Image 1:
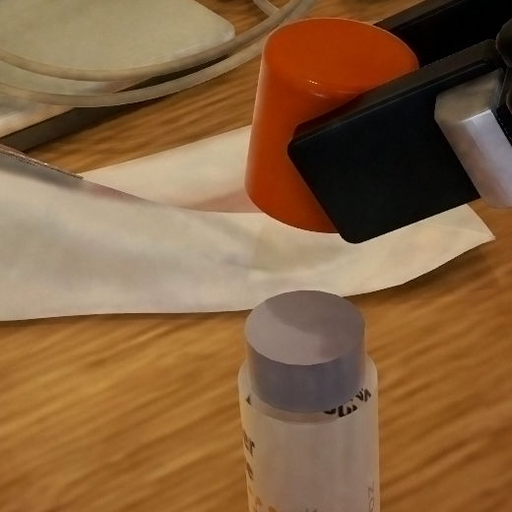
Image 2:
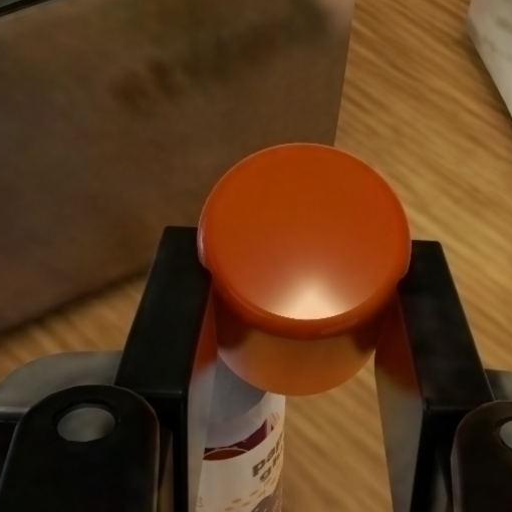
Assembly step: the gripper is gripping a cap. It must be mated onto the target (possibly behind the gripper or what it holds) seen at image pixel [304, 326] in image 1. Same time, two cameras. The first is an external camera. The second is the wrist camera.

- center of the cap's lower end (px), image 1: (318, 190)
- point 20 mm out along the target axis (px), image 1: (299, 233)
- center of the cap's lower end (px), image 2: (295, 308)
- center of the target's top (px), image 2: (212, 363)
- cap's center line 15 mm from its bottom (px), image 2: (300, 272)
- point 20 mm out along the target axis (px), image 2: (205, 303)
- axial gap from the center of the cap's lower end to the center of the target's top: 20.1 mm
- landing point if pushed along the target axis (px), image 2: (291, 367)
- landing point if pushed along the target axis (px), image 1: (322, 282)
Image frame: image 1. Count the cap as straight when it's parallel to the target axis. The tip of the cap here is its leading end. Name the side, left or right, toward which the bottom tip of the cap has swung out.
left
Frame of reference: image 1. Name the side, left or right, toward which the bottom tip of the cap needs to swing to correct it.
right
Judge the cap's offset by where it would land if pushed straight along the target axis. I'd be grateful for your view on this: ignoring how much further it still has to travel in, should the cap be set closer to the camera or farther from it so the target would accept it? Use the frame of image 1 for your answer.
closer
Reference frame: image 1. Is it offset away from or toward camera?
Away
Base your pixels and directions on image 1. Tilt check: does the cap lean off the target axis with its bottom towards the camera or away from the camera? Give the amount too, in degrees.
1 deg away
